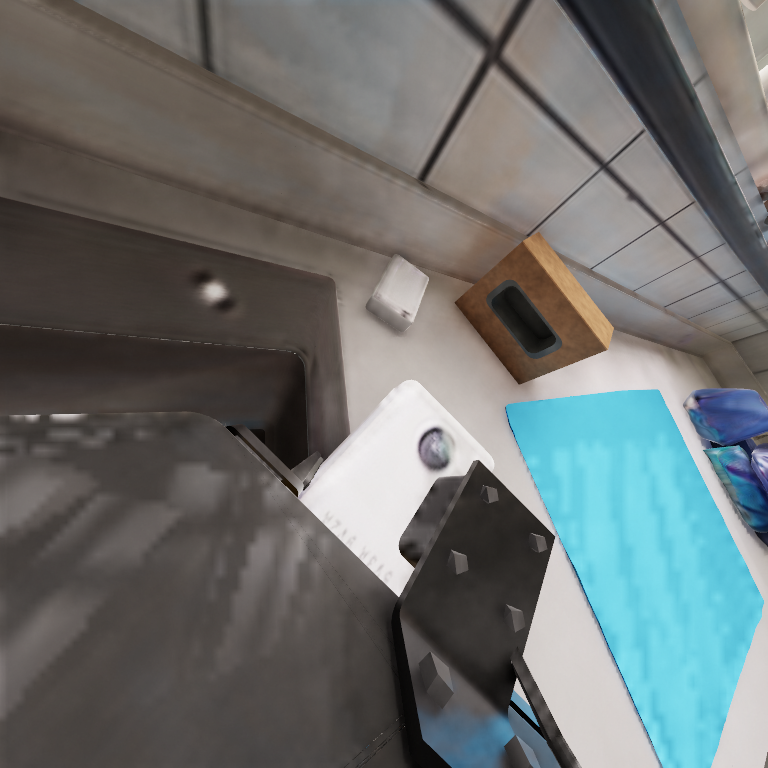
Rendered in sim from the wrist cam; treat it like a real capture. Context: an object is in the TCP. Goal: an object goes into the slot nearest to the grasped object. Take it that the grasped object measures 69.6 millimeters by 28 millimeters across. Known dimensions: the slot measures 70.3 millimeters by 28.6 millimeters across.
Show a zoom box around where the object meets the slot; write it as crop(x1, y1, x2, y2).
crop(270, 220, 710, 660)
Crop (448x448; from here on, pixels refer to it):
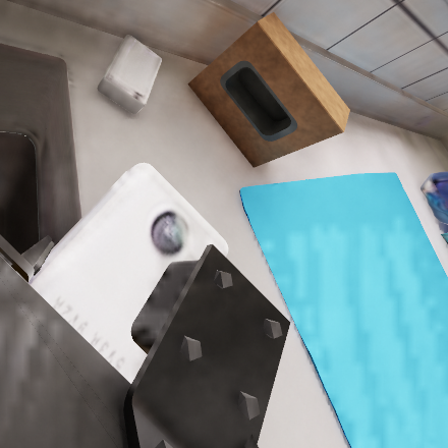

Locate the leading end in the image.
(180, 203)

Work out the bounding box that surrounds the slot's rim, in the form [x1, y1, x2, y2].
[225, 67, 290, 135]

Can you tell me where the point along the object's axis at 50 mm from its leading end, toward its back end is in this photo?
(123, 274)

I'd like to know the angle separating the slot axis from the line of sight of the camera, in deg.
25°

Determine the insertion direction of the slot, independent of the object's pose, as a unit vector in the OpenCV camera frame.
[0.63, -0.51, 0.58]

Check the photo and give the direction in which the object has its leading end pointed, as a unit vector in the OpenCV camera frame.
[0.66, -0.67, 0.35]

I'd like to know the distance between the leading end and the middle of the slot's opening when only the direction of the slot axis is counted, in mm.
161.3 mm

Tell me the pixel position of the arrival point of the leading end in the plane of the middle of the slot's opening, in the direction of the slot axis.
(263, 101)

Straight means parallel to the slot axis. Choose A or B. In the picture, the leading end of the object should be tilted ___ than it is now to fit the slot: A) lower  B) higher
A

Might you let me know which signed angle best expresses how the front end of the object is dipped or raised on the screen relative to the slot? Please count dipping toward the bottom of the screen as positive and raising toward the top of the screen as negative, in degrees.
-16°

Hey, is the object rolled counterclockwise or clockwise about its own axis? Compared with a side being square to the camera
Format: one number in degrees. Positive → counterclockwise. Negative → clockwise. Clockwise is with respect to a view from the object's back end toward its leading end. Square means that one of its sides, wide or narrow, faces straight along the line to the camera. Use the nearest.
-19

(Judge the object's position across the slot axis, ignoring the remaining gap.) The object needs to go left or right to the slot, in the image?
Left

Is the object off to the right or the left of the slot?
It's off to the right.
